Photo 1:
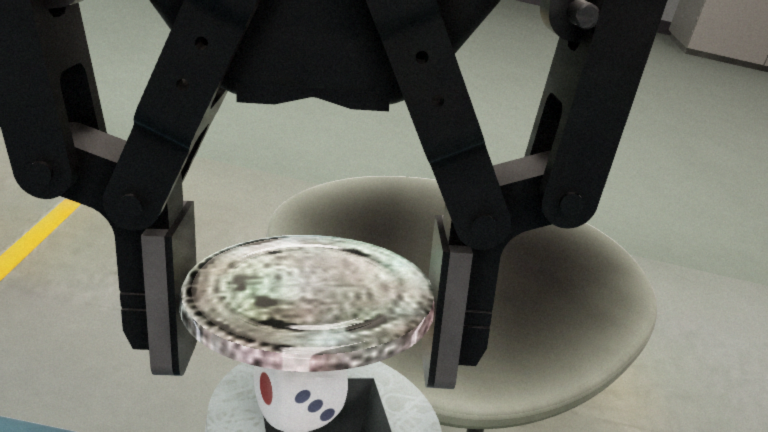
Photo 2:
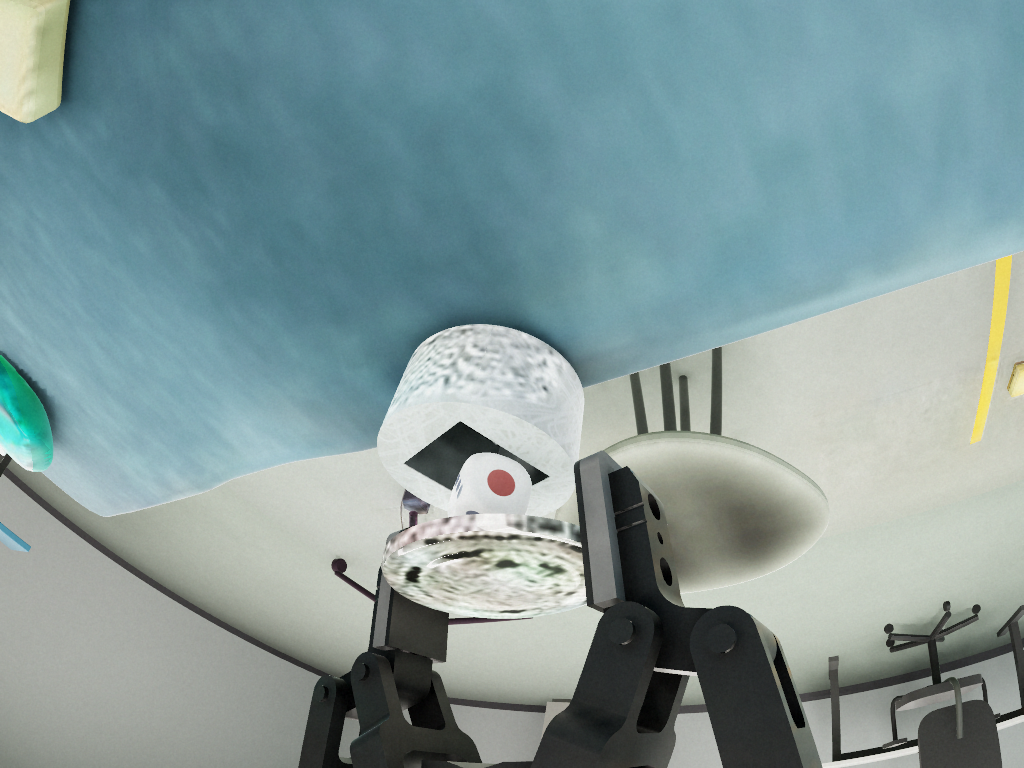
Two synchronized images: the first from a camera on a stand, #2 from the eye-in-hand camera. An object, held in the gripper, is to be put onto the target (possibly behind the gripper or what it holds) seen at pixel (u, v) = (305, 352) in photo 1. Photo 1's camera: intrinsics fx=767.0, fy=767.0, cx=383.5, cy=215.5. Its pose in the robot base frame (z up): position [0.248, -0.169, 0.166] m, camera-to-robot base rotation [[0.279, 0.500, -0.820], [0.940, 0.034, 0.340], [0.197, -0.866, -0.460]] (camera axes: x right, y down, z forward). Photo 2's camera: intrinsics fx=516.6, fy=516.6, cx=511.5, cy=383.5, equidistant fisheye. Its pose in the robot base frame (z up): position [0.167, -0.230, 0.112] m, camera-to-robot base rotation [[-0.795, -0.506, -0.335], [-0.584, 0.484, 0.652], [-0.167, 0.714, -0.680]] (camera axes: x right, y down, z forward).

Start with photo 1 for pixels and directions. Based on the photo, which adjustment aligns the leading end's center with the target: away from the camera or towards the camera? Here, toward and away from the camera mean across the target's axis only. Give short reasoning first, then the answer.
Photo 1: leading end at (309, 299), target at (305, 352)
Photo 2: leading end at (500, 570), target at (482, 525)
Let g be the gap along the axis, d the offset away from photo 1's camera, and s the offset to the right in photo 1
s ≈ -1.5 mm
In photo 1 it looks 12.3 mm out along the axis: 0.78 g + 0.62 d = 12.3
In photo 2 it looks 7.0 mm across the axis (right is positive): 0.7 d - 0.71 s = 7.0
Solving: g = 9.0 mm, d = 8.5 mm
Answer: towards
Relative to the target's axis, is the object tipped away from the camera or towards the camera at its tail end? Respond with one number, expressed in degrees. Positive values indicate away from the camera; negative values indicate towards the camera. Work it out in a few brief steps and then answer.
Leading end at (309, 299)
10 mm back along its center line: (310, 261)
If it were straight, that would be at (315, 264)
The difference has a component of 2.1 px away from the camera
At about 2.28 px/mm, that's 2.1 / 2.28 = 0.9 mm
Its tail end leans asin(0.9 / 10) = 5° that way, so its leading end points towards the camera
Answer: 5
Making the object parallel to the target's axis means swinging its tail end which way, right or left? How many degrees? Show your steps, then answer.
Leading end at (309, 299)
10 mm back along its center line: (310, 261)
If it were straight, that would be at (315, 264)
The difference has a component of 5.9 px left
At about 4.32 px/mm, that's 5.9 / 4.32 = 1.4 mm
Its tail end leans asin(1.4 / 10) = 8° that way, so its leading end points right
Answer: 8° right
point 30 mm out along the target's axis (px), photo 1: (326, 243)
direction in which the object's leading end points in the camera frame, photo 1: [-0.06, 0.92, 0.38]
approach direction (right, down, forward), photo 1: [-0.20, 0.87, 0.46]
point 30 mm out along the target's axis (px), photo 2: (456, 636)
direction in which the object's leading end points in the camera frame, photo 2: [0.00, -0.72, 0.69]
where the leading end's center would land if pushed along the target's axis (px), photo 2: (506, 539)
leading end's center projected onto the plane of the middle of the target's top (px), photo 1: (303, 330)
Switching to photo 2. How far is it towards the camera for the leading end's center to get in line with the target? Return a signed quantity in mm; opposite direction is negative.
5.2
